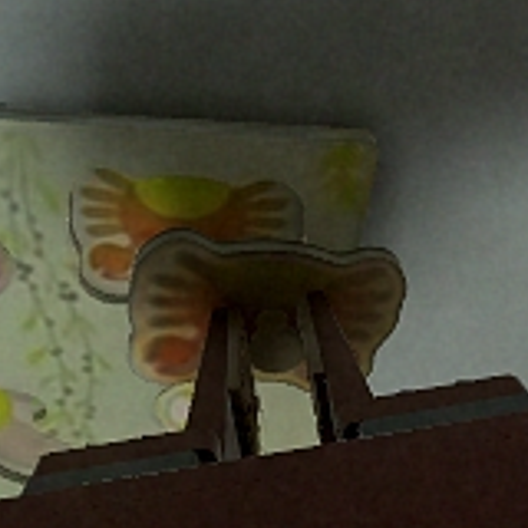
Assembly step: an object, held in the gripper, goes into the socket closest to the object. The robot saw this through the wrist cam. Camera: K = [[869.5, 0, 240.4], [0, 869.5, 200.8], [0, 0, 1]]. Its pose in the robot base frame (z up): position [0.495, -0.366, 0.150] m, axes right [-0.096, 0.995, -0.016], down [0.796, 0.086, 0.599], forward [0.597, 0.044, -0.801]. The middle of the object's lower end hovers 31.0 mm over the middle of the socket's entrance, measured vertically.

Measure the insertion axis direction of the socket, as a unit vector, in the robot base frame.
[0.00, 0.00, -1.00]
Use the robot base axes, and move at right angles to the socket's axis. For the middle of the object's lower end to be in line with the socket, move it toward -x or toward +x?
+x
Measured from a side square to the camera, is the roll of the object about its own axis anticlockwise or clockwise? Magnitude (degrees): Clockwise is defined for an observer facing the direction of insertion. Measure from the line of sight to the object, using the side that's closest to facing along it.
clockwise, 17°
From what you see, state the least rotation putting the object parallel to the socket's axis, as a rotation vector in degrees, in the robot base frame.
[6, -1, 0]
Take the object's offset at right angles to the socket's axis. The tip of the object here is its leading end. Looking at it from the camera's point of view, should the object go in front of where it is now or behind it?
behind
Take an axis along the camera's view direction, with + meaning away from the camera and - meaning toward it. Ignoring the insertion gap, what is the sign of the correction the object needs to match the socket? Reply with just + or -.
+
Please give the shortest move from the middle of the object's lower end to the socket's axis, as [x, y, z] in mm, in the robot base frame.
[8.7, -18.2, 0.0]
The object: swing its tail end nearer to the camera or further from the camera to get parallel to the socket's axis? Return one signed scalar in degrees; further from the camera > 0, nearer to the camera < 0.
-1
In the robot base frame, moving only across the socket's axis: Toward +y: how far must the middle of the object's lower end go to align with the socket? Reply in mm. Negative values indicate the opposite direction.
-18.2
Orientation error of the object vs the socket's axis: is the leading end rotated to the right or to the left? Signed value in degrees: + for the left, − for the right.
5
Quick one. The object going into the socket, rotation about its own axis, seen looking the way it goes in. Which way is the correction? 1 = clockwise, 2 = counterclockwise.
2
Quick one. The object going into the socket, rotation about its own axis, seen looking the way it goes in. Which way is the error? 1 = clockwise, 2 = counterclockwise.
1
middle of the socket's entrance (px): (186, 246)
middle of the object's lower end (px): (261, 312)
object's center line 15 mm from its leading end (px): (268, 363)
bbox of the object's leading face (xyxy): [127, 227, 401, 382]
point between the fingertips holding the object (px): (276, 348)
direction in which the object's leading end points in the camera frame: [-0.08, -0.61, 0.79]
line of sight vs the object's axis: 46°
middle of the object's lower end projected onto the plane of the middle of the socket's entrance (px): (261, 225)
